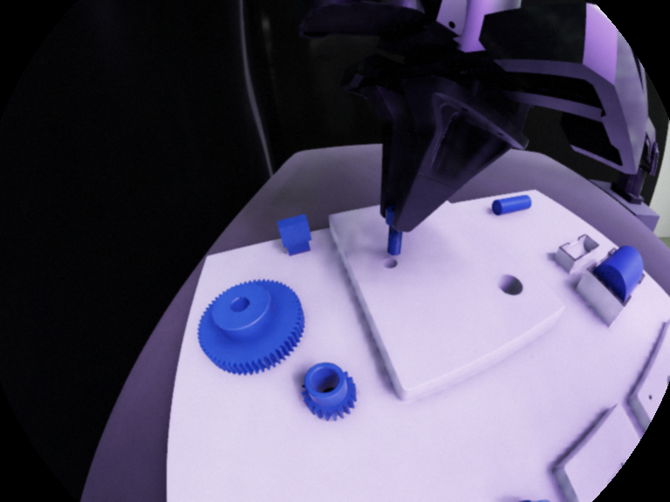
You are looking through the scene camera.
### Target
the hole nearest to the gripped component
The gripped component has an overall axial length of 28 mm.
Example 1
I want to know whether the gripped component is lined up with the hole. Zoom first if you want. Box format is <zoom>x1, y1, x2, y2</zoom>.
<zoom>330, 190, 430, 290</zoom>
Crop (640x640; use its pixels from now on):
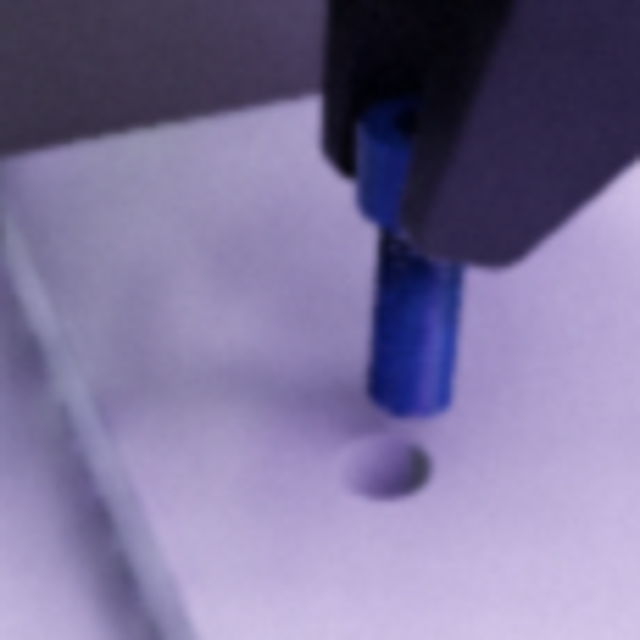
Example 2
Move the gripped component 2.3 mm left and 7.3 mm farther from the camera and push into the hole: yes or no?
No. That move goes the wrong way. Tilt the gripped component's back end 2 degrees left and 3 degrees closer to the camera, pivoting on its bottom. Move the gripped component 2.3 mm left and 7.3 mm closer to the camera. Then guide it straight in.
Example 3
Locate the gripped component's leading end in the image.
(409, 396)
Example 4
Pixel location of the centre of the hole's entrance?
(382, 466)
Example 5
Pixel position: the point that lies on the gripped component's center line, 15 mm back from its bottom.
(419, 258)
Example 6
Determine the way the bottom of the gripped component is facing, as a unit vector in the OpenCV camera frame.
[0.07, 0.83, 0.56]
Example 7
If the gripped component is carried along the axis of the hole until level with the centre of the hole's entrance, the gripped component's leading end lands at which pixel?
(408, 418)
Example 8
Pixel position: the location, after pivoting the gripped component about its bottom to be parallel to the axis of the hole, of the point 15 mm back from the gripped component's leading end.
(412, 262)
